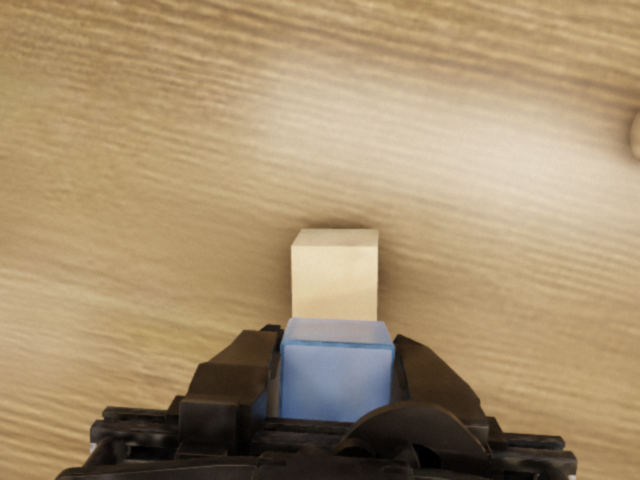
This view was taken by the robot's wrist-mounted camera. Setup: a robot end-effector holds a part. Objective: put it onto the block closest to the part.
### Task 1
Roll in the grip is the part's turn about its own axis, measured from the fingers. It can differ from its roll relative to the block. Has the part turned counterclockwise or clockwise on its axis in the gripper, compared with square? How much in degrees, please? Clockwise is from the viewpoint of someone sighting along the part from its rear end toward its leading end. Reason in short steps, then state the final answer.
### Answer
Across its leading end, its midline runs from (286, 364) to (382, 369)
Square in the fingers, that would run from (286, 364) to (382, 370)
So it's rolled about 1° counterclockwise
Answer: Counterclockwise, 1°
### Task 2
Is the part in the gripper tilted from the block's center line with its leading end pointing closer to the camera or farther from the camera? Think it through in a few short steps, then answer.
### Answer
If it were straight, the part would be seen about 25° from end-on
It's seen about 16° from end-on
Its rear end leans 25 - 16 = 9° closer to the camera, so its leading end points farther from the camera
Answer: Farther
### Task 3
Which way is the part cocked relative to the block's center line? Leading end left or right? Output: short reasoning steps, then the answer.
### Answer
Leading end at (334, 367)
20 mm back along its center line: (334, 387)
If it were straight, that would be at (329, 399)
The difference has a component of 3.6 px right
At about 3.69 px/mm, that's 3.6 / 3.69 = 1.0 mm
Its rear end leans asin(1.0 / 20) = 3° that way, so its leading end points left
Answer: Left
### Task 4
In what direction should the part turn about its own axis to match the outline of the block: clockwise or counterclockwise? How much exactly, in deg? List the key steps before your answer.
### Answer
Across its leading end, its midline runs from (286, 364) to (382, 369)
Matched to the block, that would run from (286, 366) to (382, 367)
So it's rolled about 2° clockwise
Answer: Counterclockwise, 2°
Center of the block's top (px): (334, 331)
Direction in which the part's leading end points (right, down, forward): [0.02, -0.07, 1.00]
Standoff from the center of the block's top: 27.3 mm
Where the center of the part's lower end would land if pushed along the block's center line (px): (340, 333)
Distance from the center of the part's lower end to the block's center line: 2.1 mm
